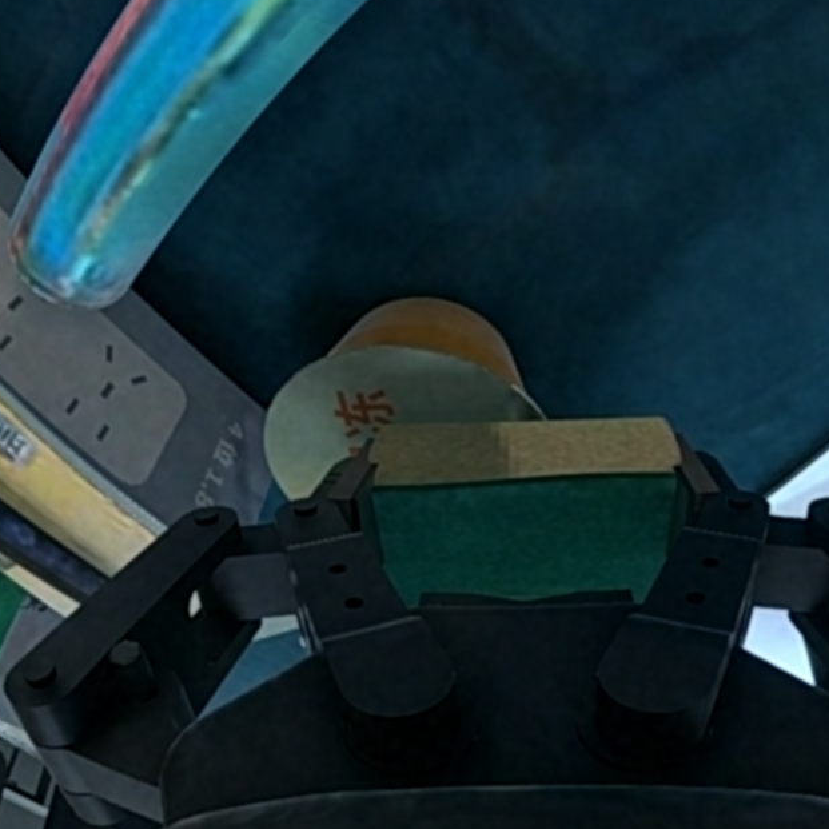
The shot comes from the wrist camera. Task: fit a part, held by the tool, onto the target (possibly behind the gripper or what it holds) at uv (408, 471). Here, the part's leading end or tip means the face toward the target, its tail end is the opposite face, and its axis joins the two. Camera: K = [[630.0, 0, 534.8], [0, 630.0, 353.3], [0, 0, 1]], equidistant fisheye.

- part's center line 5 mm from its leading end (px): (533,591)
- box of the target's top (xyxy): [263, 348, 560, 558]
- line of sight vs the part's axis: 46°
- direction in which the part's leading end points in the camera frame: [-0.03, -0.42, 0.91]
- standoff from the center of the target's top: 13 mm
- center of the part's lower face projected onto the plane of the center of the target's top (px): (532,545)
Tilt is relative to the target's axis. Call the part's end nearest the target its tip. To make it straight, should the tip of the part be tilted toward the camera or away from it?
The tip should be tilted 12° toward the camera.
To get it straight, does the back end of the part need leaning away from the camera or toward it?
Away from the camera
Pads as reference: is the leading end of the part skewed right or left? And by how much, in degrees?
1° left
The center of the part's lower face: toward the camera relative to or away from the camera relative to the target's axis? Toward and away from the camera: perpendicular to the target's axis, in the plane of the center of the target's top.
away
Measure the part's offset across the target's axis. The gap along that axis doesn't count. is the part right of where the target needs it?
yes
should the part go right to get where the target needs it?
no
